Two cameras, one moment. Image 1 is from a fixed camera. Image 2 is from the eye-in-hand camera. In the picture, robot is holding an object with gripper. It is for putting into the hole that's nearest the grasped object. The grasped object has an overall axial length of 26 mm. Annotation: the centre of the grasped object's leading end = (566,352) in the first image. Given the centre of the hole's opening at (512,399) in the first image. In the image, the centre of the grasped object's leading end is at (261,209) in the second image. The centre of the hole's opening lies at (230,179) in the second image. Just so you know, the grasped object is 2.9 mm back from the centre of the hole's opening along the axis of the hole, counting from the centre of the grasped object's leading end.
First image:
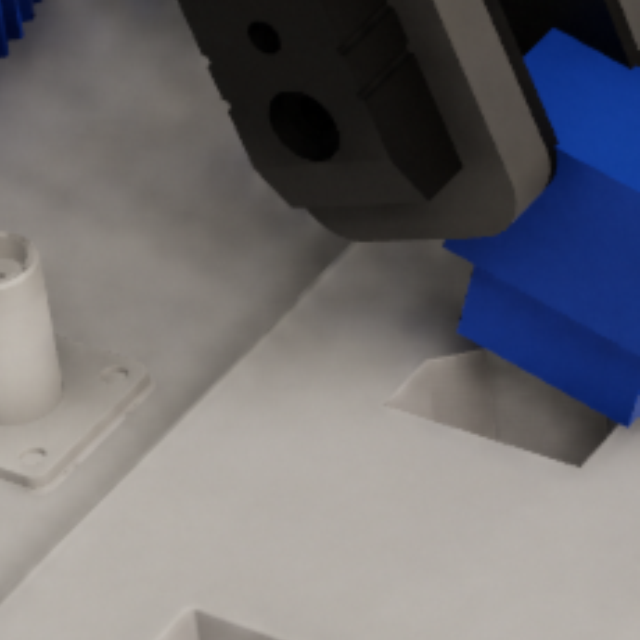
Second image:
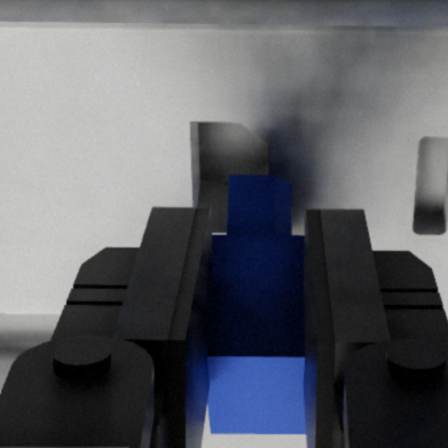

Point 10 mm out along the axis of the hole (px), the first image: (503,303)
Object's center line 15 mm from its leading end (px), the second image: (259,312)
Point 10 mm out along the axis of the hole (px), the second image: (226,229)
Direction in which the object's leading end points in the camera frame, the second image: [0.01, -0.75, 0.66]
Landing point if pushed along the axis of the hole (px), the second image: (262,196)
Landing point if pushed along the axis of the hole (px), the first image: (568,379)
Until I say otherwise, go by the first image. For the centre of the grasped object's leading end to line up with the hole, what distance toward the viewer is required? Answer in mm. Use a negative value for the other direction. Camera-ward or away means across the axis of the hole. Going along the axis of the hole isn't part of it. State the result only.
2.0
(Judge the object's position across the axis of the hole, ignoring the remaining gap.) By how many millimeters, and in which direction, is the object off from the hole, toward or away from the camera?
2.0 mm away from the camera
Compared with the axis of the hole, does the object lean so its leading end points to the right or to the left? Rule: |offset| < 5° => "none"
Left
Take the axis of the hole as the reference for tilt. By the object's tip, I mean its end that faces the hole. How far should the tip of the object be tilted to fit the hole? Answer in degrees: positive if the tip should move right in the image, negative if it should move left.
+14.3°
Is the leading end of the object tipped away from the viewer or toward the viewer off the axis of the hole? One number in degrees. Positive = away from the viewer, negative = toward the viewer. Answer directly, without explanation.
9.6
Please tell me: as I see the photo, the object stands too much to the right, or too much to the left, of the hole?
Too much to the right
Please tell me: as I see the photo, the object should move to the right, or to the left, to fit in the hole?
To the left
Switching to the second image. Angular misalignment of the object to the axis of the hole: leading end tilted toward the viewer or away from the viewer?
Toward
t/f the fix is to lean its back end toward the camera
true
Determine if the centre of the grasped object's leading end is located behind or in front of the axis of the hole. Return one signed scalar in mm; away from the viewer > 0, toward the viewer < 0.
2.5
